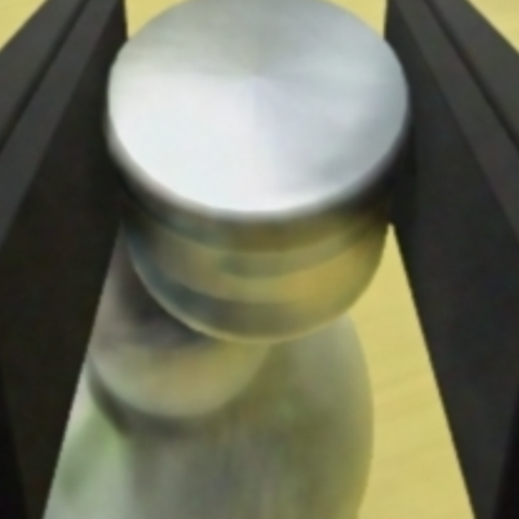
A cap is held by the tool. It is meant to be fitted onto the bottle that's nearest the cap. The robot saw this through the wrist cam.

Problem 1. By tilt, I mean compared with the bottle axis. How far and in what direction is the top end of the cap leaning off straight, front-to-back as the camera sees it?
4° away from the camera
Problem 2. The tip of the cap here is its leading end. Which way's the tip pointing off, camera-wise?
Toward the camera.
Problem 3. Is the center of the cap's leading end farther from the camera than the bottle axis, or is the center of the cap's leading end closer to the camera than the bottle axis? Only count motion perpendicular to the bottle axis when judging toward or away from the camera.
closer
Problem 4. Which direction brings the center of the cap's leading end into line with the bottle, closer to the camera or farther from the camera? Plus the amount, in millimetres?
3 mm farther
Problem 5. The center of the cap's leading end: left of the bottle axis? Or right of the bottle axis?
right
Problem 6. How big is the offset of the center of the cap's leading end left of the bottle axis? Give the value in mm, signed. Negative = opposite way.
-10
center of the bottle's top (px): [167, 235]
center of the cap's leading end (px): [255, 214]
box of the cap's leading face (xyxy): [127, 116, 385, 348]
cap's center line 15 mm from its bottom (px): [256, 128]
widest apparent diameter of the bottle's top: 228 px
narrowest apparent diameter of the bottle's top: 207 px
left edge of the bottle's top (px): [55, 247]
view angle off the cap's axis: 33 degrees
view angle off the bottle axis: 28 degrees
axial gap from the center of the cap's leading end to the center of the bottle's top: 8 mm
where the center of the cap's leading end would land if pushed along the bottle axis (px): [255, 246]
